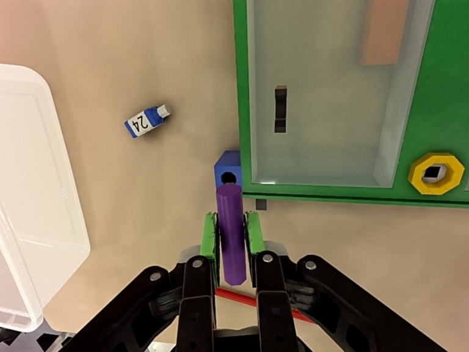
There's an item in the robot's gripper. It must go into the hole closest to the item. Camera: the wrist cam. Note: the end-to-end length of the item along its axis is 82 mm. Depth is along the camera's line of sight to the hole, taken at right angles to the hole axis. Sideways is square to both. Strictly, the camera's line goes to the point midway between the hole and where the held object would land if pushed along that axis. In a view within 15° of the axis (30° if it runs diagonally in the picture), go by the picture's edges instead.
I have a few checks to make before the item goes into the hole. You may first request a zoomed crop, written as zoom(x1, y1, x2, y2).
zoom(180, 140, 280, 240)
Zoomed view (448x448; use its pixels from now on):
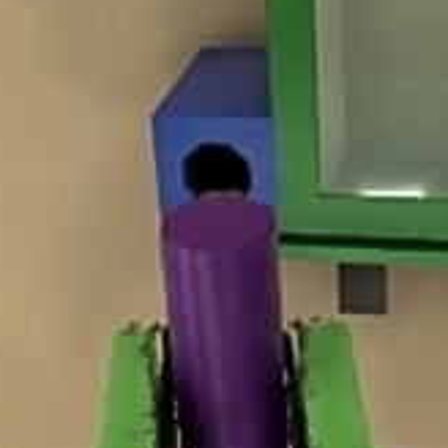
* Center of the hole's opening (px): (216, 175)
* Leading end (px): (222, 204)
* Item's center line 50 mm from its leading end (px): (229, 340)
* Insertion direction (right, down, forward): [0.19, -0.40, 0.89]
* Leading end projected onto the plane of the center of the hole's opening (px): (240, 167)
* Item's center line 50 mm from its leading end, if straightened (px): (157, 338)
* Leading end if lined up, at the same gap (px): (197, 212)

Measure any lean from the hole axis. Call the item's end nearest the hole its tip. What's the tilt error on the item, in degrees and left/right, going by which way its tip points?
12° left

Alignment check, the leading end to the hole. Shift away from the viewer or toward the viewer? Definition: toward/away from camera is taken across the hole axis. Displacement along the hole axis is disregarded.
Away

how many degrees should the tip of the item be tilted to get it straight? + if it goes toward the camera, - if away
+6°

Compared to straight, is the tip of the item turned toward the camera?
No
